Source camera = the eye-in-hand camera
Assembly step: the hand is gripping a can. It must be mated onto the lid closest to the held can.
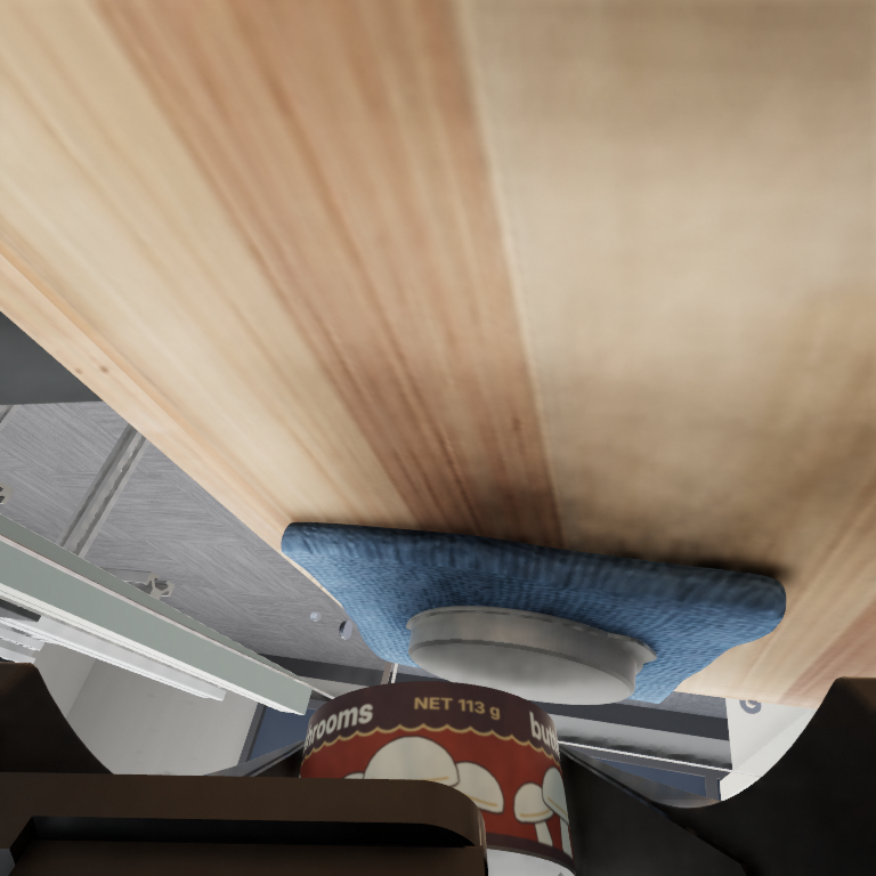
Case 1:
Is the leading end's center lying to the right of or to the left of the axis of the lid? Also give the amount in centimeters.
Left, 2.06 cm
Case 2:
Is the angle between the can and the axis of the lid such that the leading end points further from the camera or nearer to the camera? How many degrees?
Further, 14 degrees
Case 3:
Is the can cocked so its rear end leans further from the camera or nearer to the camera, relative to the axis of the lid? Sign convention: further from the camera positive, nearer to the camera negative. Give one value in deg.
-14
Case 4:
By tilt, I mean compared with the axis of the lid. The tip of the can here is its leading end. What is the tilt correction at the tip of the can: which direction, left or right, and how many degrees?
Right, 10°
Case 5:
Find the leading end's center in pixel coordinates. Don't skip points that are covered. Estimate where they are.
[431, 736]
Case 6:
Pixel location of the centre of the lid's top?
[516, 677]
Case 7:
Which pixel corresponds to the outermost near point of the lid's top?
[527, 649]
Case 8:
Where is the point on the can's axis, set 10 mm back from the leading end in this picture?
[431, 779]
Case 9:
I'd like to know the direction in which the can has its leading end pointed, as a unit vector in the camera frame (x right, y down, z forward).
[0.01, -0.66, 0.75]
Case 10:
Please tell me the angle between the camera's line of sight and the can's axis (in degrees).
70 degrees
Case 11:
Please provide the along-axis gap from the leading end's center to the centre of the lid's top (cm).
1.87 cm
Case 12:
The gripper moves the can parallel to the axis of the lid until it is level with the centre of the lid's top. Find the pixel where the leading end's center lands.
[444, 663]
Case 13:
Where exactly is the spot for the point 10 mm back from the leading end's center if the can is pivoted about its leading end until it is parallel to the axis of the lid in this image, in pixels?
[424, 780]
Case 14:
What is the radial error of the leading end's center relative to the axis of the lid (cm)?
2.06 cm
